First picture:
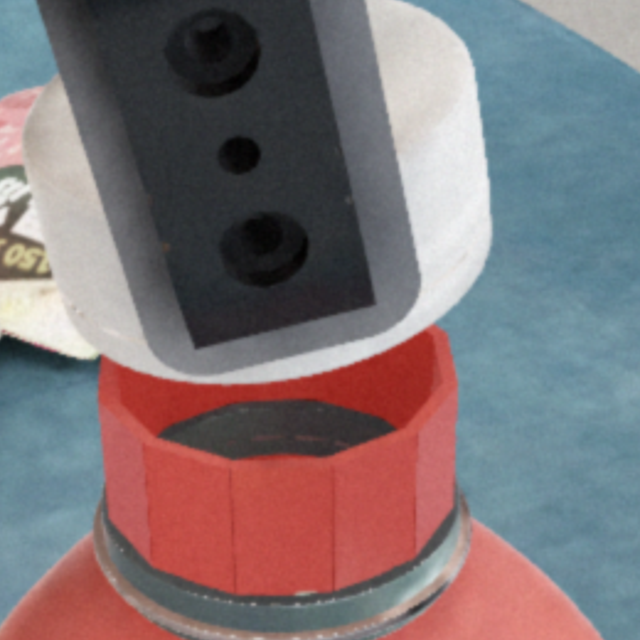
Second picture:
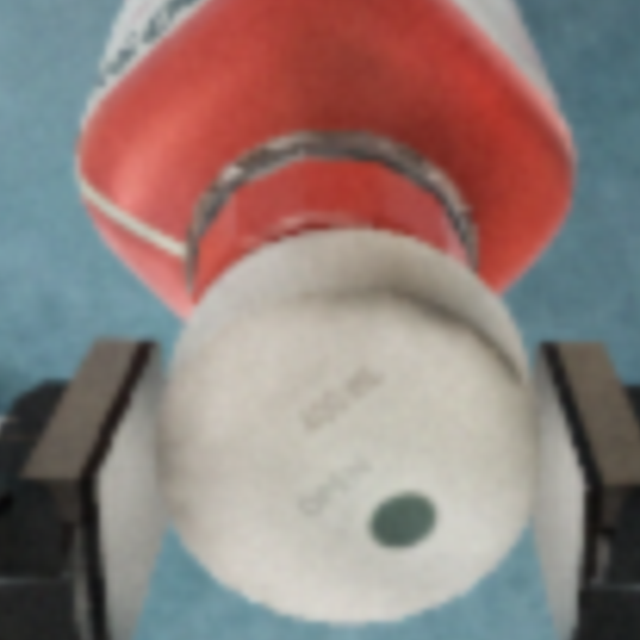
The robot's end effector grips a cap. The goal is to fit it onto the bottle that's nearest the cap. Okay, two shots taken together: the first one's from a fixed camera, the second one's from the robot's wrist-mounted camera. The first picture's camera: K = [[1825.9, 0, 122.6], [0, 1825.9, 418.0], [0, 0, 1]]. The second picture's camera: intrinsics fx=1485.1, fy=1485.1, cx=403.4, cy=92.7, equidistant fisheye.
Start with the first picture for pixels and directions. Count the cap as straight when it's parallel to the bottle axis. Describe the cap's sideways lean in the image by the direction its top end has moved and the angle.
Left, 7°

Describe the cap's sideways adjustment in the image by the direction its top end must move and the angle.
Right, 7°

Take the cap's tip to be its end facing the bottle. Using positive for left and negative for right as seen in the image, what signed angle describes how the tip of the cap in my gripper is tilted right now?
-7°

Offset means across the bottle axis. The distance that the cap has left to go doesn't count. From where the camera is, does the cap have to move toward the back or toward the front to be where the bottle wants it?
front

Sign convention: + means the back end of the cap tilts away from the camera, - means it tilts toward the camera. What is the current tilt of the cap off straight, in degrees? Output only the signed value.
-4

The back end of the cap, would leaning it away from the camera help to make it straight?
Yes

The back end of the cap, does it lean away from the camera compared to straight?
No
